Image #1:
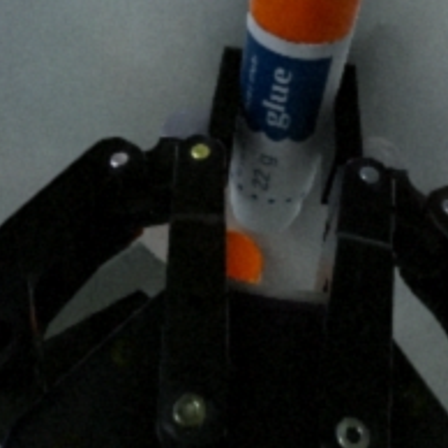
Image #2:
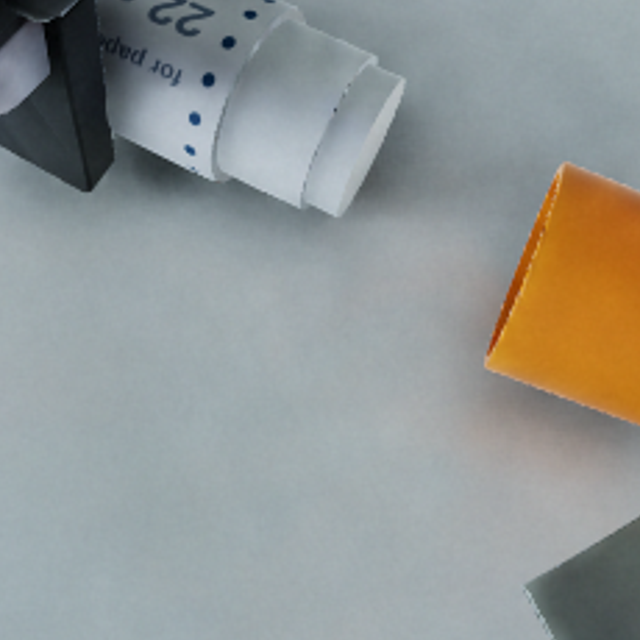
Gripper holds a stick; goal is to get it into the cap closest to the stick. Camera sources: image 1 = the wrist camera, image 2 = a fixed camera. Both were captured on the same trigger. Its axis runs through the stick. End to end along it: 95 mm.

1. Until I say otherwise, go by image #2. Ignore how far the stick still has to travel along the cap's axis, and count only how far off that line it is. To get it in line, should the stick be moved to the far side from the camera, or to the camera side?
To the camera side, 8.0 mm.

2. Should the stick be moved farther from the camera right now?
No

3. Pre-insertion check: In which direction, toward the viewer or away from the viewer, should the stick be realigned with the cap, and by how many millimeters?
Toward the viewer, 8.0 mm

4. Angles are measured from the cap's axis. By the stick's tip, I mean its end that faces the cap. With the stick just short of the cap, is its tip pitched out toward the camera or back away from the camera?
Back away from the camera

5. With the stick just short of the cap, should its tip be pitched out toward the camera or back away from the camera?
Out toward the camera

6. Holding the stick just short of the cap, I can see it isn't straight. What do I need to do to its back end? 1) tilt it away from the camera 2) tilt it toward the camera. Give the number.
1

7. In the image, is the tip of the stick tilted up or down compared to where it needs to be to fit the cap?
down

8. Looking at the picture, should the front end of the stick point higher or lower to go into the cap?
higher

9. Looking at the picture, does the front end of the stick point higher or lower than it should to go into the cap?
lower

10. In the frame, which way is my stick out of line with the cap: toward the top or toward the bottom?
top

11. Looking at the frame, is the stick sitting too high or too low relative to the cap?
Too high
